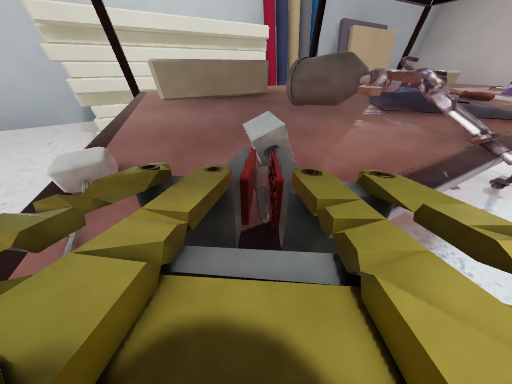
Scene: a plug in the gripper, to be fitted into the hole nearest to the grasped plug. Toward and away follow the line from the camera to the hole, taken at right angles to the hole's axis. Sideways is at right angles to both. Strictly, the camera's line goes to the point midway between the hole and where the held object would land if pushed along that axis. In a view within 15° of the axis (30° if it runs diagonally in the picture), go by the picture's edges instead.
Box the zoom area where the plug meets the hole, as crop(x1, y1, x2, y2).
crop(210, 120, 310, 220)
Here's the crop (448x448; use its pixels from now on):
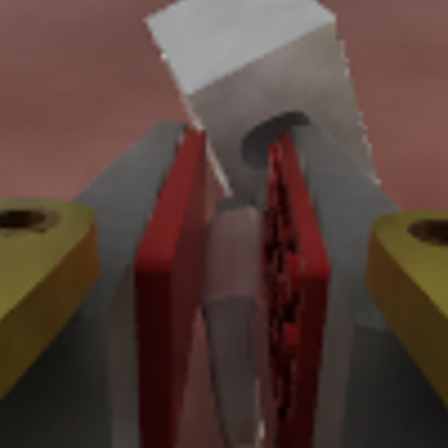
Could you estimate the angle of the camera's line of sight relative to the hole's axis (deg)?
31 degrees
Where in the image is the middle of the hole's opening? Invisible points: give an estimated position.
(276, 141)
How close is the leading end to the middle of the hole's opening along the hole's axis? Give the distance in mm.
2.8 mm
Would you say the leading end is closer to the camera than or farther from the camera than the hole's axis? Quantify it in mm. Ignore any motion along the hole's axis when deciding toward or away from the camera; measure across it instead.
Farther, 3.3 mm
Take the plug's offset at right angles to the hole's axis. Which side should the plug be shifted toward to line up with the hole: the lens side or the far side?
the lens side
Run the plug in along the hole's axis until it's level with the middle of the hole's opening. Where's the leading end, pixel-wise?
(231, 190)
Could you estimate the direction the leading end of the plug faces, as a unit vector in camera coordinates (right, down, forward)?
[0.04, -0.73, 0.68]
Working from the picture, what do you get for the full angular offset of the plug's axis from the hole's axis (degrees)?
17 degrees
